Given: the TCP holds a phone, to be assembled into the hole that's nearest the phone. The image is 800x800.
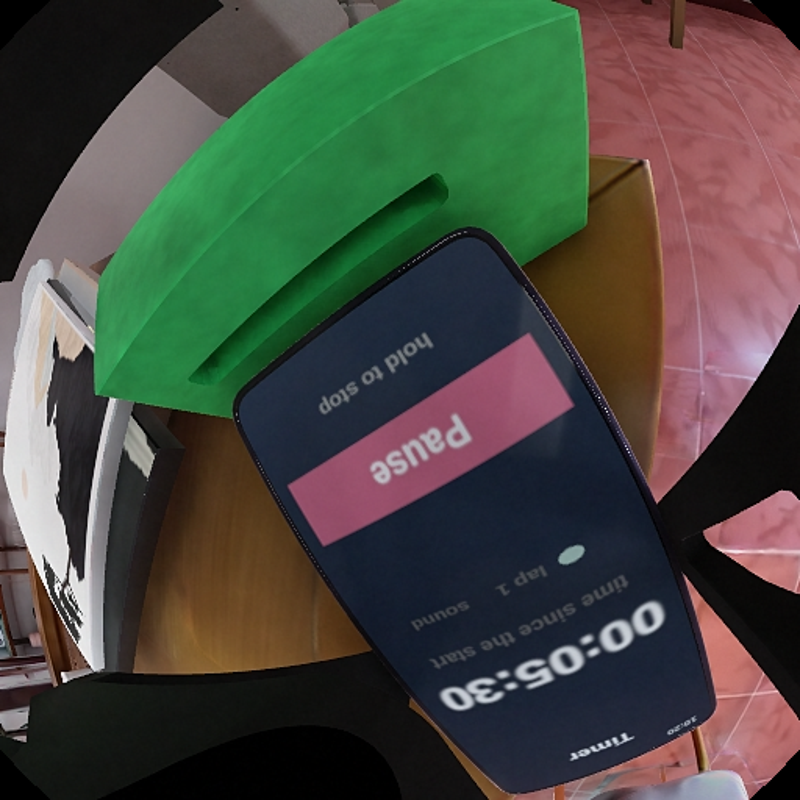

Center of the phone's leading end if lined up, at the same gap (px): (309,307)
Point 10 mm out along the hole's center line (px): (315,322)
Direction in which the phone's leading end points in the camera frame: [-0.51, -0.85, 0.12]
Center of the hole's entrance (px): (301,290)
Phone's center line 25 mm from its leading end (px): (394,404)
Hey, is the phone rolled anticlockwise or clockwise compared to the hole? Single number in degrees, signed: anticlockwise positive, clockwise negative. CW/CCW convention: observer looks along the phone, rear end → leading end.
-2
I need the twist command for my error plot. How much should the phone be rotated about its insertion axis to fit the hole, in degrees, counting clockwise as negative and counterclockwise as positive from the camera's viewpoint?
2°
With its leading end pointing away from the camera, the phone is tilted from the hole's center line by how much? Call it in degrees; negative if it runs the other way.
-12
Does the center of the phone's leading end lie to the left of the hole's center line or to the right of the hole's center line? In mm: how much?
5.7 mm right
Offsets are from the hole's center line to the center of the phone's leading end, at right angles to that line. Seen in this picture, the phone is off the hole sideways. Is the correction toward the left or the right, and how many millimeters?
Toward the left, 5.7 mm
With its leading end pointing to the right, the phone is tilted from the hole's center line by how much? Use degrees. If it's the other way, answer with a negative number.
-5
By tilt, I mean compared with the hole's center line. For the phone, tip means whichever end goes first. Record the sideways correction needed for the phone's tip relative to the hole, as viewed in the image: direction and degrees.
Right, 5°
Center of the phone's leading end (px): (339,313)
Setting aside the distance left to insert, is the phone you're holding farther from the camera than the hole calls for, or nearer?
Farther
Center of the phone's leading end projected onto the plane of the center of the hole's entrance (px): (331,297)
